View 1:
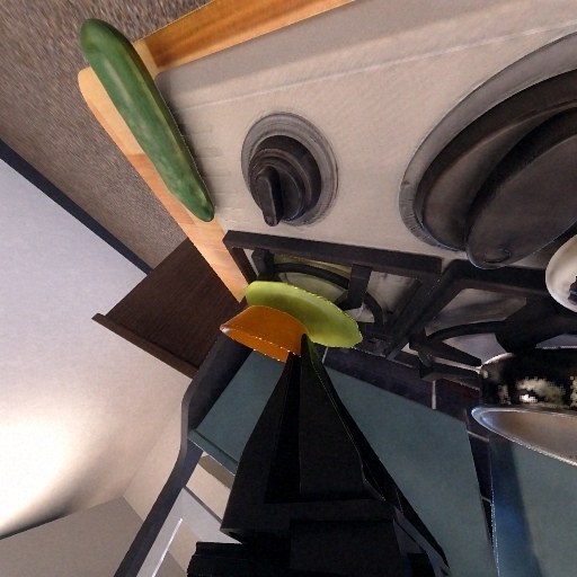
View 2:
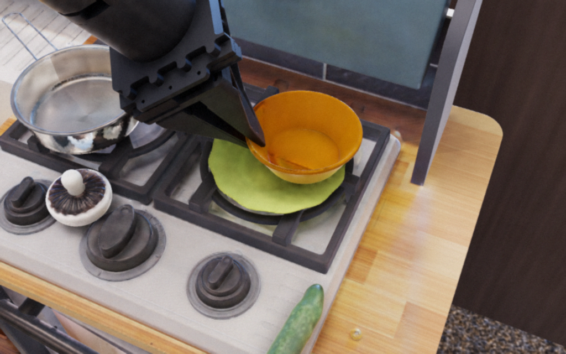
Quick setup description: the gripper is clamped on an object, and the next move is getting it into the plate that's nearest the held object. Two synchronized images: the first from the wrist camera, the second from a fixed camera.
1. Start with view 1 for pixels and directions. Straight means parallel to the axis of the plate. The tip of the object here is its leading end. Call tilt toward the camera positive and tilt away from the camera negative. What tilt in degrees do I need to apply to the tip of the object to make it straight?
-3°
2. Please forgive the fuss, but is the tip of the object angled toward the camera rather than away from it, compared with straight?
Yes
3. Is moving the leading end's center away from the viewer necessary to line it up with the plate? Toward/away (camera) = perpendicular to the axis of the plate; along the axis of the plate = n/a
No
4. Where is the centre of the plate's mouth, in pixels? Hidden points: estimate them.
[298, 319]
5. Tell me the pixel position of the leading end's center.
[278, 320]
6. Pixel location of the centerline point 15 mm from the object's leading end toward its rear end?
[271, 336]
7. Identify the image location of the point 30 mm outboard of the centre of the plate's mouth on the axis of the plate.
[283, 354]
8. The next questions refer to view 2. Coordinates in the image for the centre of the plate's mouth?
[281, 155]
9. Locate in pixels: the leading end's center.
[303, 156]
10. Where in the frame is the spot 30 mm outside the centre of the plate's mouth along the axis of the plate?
[280, 126]
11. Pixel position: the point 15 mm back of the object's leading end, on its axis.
[303, 141]
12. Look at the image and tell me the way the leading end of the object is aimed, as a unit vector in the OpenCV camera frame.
[0.02, 0.68, 0.73]
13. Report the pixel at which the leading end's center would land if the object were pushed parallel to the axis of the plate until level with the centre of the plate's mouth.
[303, 161]
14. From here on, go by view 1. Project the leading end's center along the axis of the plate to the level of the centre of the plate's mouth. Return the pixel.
[280, 315]
